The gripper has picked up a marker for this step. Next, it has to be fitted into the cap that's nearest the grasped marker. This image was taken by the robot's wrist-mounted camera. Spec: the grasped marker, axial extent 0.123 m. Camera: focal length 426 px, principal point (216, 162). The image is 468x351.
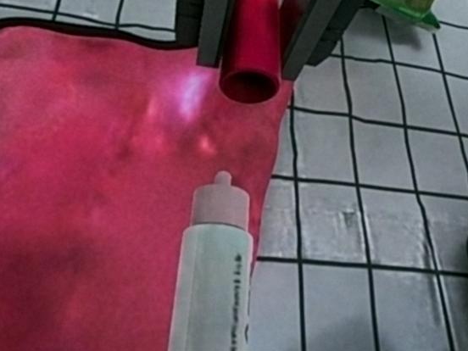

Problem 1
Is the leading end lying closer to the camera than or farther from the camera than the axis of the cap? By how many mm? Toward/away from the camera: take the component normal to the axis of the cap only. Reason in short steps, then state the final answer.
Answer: Leading end at (223, 171), cap at (249, 88)
Gap along the axis ≈ 25.7 mm
Pushed straight in, it lands at (231, 82)
Its miss has a component of 4.9 px closer to the camera
Scale that way ≈ 2.31 px/mm
Offset = 4.9 / 2.31 = 2.1 mm
Final answer: Closer, 2.1 mm
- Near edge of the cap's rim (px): (250, 71)
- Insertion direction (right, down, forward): [0.08, -0.90, 0.44]
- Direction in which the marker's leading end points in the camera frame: [0.09, -0.89, 0.45]
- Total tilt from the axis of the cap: 1 deg
